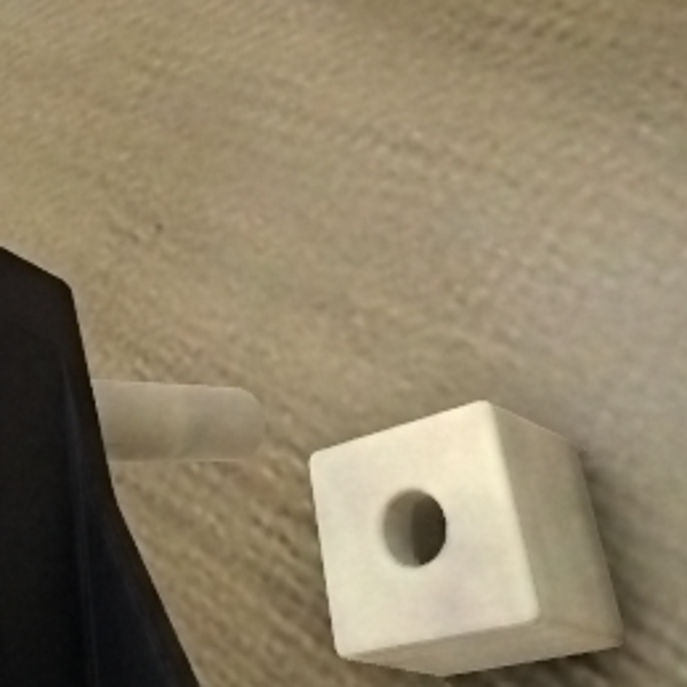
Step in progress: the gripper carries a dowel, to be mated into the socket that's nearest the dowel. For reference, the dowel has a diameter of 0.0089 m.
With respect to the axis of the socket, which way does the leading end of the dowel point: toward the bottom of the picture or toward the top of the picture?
up
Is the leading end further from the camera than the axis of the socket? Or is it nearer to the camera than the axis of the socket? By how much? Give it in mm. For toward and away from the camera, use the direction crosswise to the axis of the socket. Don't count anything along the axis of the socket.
further, 7 mm
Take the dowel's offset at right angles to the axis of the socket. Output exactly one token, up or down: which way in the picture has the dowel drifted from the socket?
up
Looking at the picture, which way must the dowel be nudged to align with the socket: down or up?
Down
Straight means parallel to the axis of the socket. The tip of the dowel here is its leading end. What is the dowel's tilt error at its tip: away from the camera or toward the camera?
The tip is off by 4° away from the camera.
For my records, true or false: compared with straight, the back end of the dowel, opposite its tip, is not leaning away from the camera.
True
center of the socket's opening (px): (410, 527)
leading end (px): (237, 424)
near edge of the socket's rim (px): (443, 539)
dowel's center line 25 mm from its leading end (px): (106, 421)
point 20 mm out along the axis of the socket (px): (329, 501)
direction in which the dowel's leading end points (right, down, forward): [0.65, 0.20, 0.73]
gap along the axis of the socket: 33 mm
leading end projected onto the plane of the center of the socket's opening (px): (377, 474)
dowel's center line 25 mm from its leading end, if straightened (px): (105, 377)
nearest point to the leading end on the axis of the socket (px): (269, 482)
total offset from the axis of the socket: 9 mm
